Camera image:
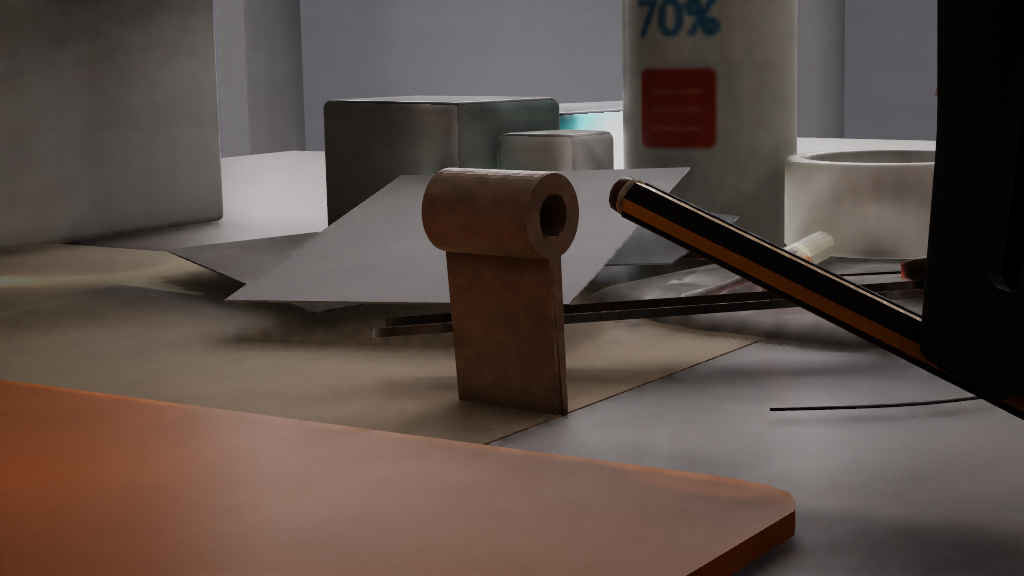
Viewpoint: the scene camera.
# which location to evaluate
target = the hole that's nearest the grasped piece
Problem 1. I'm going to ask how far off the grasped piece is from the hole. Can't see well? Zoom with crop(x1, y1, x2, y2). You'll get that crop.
crop(500, 20, 770, 290)
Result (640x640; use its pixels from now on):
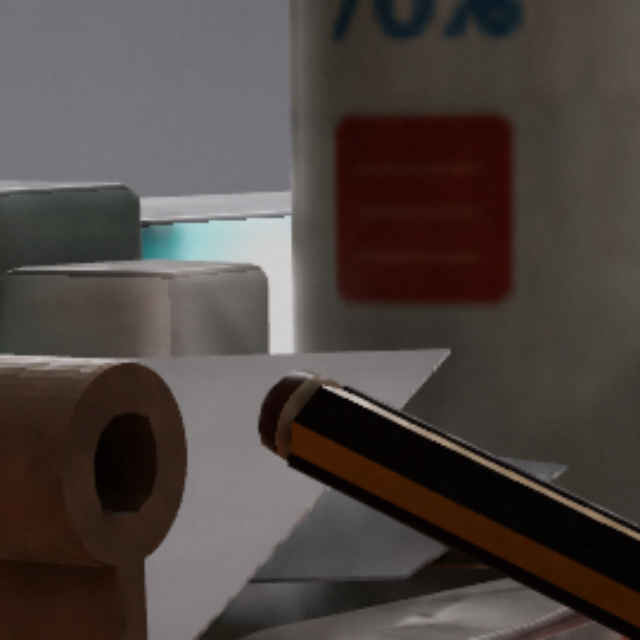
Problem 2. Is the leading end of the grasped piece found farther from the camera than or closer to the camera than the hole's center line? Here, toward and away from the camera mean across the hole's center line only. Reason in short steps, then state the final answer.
Leading end at (278, 405), hole at (125, 464)
Gap along the axis ≈ 13.2 mm
Pushed straight in, it lands at (135, 398)
Its miss has a component of 5.3 px farther from the camera
Scale that way ≈ 8.14 px/mm
Offset = 5.3 / 8.14 = 0.7 mm
Answer: Farther
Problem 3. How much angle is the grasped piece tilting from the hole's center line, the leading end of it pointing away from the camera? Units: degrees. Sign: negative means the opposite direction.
2
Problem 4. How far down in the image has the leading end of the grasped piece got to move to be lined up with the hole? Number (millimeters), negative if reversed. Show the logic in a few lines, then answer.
Leading end at (278, 405), hole at (125, 464)
Gap along the axis ≈ 13.2 mm
Pushed straight in, it lands at (135, 398)
Its miss has a component of 66.4 px up in the image
Scale that way ≈ 13.38 px/mm
Offset = 66.4 / 13.38 = 5.0 mm
Answer: 5.0
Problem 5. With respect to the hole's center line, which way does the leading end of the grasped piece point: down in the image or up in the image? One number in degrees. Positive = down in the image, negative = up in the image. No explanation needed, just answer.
-19
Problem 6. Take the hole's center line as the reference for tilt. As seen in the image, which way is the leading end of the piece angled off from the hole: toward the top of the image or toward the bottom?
top
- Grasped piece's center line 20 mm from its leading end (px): (488, 510)
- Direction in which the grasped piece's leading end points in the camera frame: [-0.70, -0.40, 0.60]
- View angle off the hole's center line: 52°
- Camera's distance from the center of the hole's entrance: 29.1 cm
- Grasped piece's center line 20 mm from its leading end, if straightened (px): (513, 417)
